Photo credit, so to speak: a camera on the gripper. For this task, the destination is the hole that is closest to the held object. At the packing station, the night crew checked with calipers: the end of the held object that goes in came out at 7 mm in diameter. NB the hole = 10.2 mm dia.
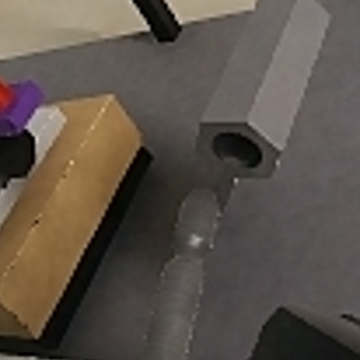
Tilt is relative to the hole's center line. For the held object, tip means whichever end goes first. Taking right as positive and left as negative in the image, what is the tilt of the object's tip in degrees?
-7°

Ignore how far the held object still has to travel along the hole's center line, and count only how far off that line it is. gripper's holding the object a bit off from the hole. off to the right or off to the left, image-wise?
to the left

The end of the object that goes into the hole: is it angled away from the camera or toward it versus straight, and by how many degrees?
Away from the camera, 4°

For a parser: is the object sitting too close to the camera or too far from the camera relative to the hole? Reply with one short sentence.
It is too far from the camera.

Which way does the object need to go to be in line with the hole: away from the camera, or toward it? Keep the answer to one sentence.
It needs to go toward the camera.
